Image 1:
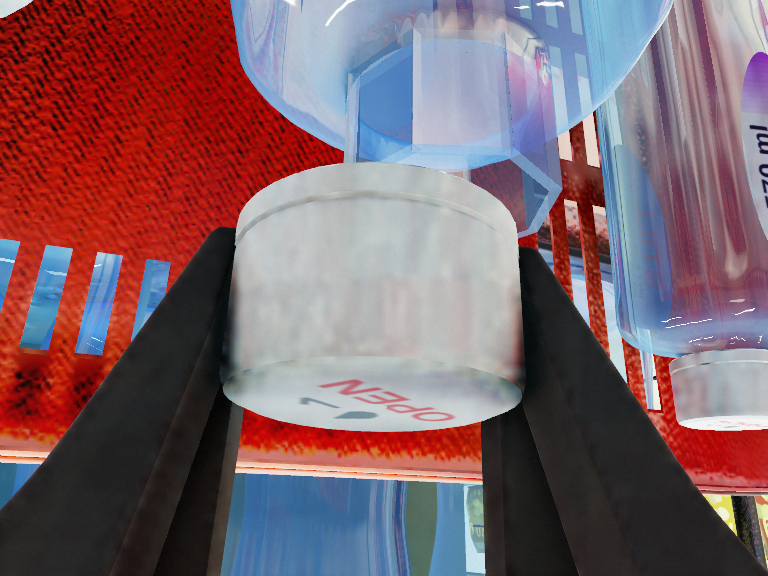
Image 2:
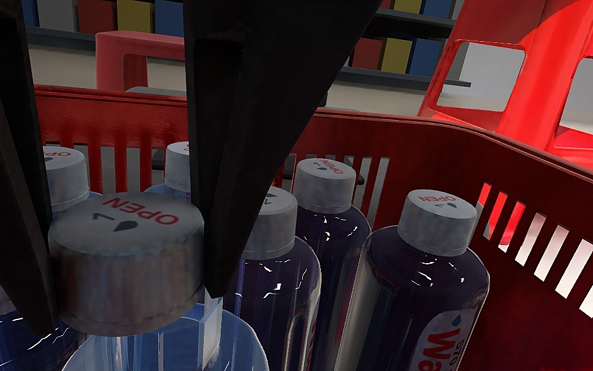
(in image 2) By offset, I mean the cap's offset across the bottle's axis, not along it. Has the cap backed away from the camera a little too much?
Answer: No
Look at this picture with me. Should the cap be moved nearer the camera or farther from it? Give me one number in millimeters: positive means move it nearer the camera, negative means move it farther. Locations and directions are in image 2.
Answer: -1.8 mm
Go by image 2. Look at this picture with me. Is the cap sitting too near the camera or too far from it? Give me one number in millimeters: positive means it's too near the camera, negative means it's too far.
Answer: +1.8 mm
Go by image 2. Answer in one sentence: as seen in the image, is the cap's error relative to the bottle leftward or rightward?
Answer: Its error is leftward.
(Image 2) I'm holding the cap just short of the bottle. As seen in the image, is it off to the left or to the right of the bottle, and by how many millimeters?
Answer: To the left, 8.1 mm
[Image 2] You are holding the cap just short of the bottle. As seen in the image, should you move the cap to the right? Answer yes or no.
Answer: Yes
